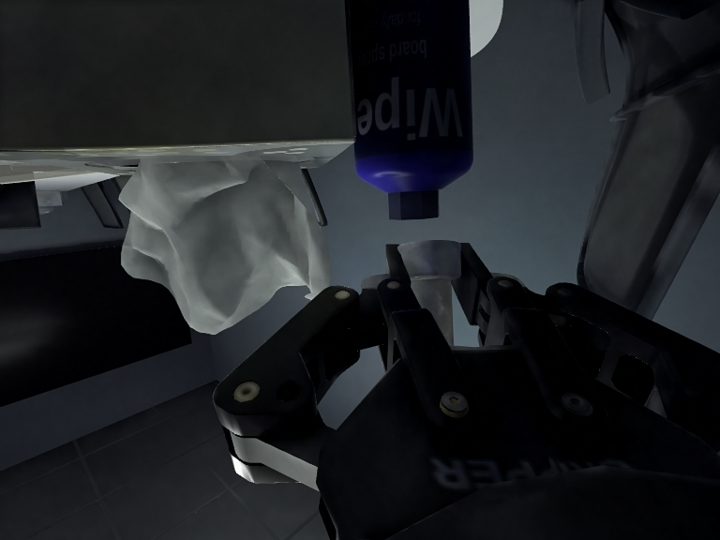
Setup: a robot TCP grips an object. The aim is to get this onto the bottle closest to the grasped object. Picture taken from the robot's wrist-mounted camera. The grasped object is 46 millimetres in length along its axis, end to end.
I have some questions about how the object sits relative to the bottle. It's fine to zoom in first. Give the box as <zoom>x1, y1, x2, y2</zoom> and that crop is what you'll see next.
<zoom>340, 170, 500, 330</zoom>
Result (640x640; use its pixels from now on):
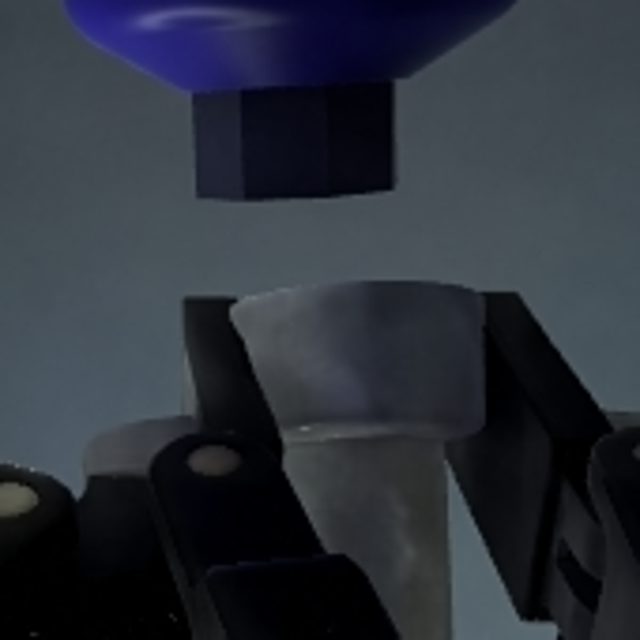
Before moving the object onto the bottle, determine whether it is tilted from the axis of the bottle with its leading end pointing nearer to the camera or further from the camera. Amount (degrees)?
19 degrees further
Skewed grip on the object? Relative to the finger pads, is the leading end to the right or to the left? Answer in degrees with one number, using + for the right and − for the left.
0
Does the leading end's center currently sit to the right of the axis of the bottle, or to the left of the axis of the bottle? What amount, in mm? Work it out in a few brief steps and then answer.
Leading end at [353, 304], bottle at [297, 191]
Gap along the axis ≈ 13.1 mm
Pushed straight on, it lands at [351, 189]
Its miss has a component of 53.6 px to the right
Scale that way ≈ 9.02 px/mm
Offset = 53.6 / 9.02 = 5.9 mm
Final answer: 5.9 mm right
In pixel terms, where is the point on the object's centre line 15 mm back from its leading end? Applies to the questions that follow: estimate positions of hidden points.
[359, 434]
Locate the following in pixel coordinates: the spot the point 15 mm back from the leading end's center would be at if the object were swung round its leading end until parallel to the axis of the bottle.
[356, 431]
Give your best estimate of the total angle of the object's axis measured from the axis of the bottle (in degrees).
19
